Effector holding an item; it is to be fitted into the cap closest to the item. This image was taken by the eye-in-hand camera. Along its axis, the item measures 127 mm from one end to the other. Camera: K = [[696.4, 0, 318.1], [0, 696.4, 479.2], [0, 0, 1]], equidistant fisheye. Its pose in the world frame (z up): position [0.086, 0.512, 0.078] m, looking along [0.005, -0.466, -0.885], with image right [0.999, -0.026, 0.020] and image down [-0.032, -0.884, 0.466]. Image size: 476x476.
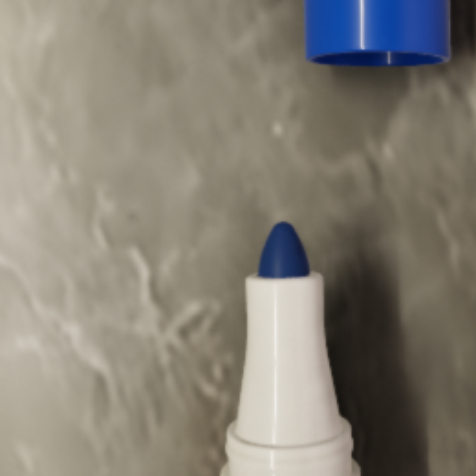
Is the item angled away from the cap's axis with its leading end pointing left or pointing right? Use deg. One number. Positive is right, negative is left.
1

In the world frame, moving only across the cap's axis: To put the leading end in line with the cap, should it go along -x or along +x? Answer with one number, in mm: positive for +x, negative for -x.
9.4

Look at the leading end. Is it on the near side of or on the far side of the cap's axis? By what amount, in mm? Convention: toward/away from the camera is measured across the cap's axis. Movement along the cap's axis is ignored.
Near side, 9.0 mm

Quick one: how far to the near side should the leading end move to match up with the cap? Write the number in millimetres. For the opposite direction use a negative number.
-9.0

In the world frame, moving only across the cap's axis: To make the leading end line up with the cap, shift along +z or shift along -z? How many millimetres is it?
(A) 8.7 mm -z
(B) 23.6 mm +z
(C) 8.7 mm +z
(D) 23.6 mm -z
A

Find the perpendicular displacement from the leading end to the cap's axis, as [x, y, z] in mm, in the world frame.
[9.4, 0.0, -8.7]
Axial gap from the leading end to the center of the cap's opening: 15.4 mm
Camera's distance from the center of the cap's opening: 7.2 cm
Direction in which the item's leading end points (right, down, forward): [-0.01, -0.91, -0.41]
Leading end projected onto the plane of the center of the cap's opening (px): (276, 50)
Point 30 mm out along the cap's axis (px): (379, 346)

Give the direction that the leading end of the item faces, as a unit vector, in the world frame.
[0.01, 1.00, -0.06]

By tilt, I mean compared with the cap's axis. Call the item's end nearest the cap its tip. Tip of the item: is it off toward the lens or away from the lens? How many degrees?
Away from the lens, 4°

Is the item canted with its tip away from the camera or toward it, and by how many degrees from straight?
Tip away from the camera, 4°
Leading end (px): (282, 221)

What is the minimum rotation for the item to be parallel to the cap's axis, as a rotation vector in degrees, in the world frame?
[4, 0, 1]
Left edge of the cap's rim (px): (314, 60)
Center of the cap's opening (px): (377, 59)
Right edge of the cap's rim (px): (441, 60)
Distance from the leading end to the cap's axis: 12.8 mm
